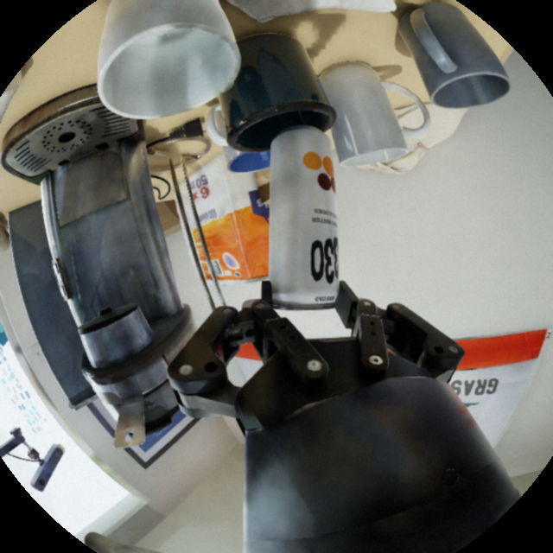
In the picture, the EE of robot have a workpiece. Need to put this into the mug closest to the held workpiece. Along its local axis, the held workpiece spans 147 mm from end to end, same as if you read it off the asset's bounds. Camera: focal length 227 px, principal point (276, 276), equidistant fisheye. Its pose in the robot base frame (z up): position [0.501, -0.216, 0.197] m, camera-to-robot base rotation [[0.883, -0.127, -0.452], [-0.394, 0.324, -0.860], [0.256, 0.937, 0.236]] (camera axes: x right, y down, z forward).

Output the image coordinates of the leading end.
(300, 140)

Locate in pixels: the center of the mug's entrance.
(282, 132)

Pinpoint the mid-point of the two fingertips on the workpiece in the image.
(302, 291)

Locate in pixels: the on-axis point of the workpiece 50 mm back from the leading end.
(303, 187)

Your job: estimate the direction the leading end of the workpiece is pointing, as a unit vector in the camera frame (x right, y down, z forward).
[-0.01, -1.00, 0.06]

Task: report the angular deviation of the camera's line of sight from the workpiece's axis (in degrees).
53°

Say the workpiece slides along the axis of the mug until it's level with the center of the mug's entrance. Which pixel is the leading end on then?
(297, 128)

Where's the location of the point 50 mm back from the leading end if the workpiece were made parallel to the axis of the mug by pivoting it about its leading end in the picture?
(315, 191)

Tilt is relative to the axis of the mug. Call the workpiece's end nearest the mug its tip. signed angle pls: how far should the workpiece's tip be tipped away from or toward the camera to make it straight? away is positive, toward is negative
-20°

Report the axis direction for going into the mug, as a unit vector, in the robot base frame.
[0.00, 0.00, -1.00]

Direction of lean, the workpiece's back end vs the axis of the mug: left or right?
Left

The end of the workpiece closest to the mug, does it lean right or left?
It leans right.

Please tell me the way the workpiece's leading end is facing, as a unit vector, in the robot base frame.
[0.10, -0.37, -0.92]

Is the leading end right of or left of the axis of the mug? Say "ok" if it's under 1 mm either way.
Right

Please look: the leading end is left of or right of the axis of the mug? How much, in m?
Right, 0.0137 m

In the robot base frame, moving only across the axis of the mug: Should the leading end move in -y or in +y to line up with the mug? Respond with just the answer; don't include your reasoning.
+y

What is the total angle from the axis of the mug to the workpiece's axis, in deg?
22°
